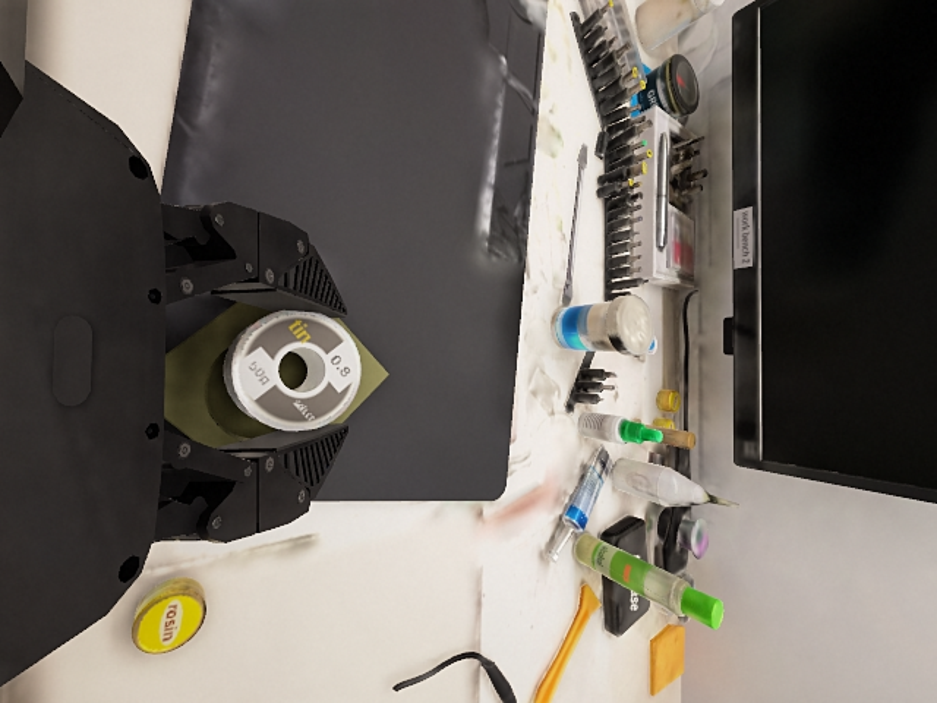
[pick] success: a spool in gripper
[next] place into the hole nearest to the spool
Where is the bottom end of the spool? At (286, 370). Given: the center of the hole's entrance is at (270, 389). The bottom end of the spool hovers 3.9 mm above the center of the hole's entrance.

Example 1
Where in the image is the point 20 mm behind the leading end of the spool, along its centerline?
(296, 370)
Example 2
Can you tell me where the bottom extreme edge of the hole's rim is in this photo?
(270, 445)
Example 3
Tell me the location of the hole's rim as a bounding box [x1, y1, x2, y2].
[204, 334, 327, 444]
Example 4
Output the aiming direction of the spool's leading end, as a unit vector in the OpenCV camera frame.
[-0.62, 0.03, 0.79]
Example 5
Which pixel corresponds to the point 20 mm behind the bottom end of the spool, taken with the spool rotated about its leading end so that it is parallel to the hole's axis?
(295, 371)
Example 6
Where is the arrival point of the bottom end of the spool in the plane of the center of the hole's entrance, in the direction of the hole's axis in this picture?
(285, 370)
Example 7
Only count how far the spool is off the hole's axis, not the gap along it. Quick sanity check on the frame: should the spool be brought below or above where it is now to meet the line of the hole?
Below
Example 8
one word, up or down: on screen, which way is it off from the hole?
up
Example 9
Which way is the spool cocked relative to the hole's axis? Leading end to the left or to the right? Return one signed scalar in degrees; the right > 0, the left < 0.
-2
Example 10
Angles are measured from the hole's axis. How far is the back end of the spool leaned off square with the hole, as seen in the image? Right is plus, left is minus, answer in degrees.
2°
